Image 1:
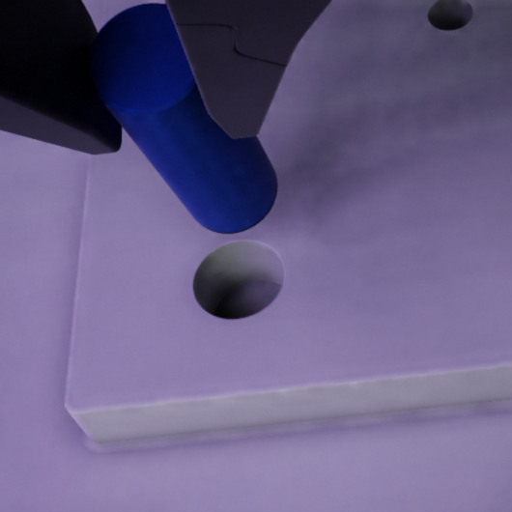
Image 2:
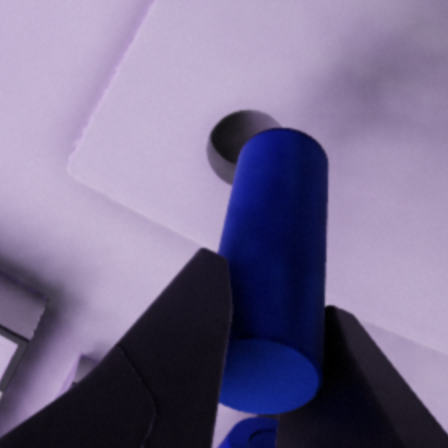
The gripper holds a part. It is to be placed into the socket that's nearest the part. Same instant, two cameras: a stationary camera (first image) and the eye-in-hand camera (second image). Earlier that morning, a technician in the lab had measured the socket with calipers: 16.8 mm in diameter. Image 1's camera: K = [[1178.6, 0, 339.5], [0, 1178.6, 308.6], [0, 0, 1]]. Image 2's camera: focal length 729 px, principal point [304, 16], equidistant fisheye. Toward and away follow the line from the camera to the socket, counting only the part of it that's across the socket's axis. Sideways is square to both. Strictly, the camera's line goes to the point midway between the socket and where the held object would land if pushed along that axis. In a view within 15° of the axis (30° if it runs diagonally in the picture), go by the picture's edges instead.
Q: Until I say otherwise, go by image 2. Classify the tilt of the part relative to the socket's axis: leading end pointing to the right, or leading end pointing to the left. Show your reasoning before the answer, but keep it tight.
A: Leading end at [283, 164]
30 mm back along its center line: [269, 278]
If it were straight, that would be at [299, 235]
The difference has a component of 35.6 px to the left
At about 7.08 px/mm, that's 35.6 / 7.08 = 5.0 mm
Its tail end leans asin(5.0 / 30) = 10° that way, so its leading end points to the right
Answer: Right
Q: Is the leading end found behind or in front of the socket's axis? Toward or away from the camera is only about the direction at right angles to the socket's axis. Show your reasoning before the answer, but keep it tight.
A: Image 2: leading end at [283, 164], socket at [248, 150]
Image 1: leading end at [231, 190], socket at [238, 278]
Let g be the gap along the axis, d the offset away from image 2's camera, and s the offset to the right in image 2
s ≈ 6.1 mm
In image 2 it looks 3.1 mm out along the axis: 0.31 g + 0.95 d - 0.06 s = 3.1
In image 1 it looks 14.3 mm out along the axis: 0.59 g - 0.77 d + 0.24 s = 14.3
Solving: g = 18.6 mm, d = -2.4 mm
Answer: In front
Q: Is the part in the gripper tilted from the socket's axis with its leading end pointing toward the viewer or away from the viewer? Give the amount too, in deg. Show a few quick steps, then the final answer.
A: If it were straight, the part would be seen about 20° from end-on
It's seen about 34° from end-on
Its tail end leans 34 - 20 = 14° away from the viewer, so its leading end points toward the viewer
Answer: Toward, 14°
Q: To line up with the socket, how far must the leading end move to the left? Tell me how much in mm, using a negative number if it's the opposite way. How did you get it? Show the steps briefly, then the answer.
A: Leading end at [283, 164], socket at [248, 150]
Gap along the axis ≈ 18.6 mm
Pushed straight in, it lands at [276, 134]
Its miss has a component of 29.9 px to the right
Scale that way ≈ 4.93 px/mm
Offset = 29.9 / 4.93 = 6.1 mm
Answer: 6.1
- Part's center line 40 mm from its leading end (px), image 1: [165, 87]
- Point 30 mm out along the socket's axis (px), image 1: [194, 177]
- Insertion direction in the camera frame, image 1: [0.16, 0.52, 0.84]
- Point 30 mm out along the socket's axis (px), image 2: [253, 206]
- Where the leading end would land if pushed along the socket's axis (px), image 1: [256, 250]
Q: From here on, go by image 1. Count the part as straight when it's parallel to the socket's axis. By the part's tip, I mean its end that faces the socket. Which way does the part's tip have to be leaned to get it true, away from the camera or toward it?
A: Toward
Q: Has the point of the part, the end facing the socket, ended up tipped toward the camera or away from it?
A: Away from it
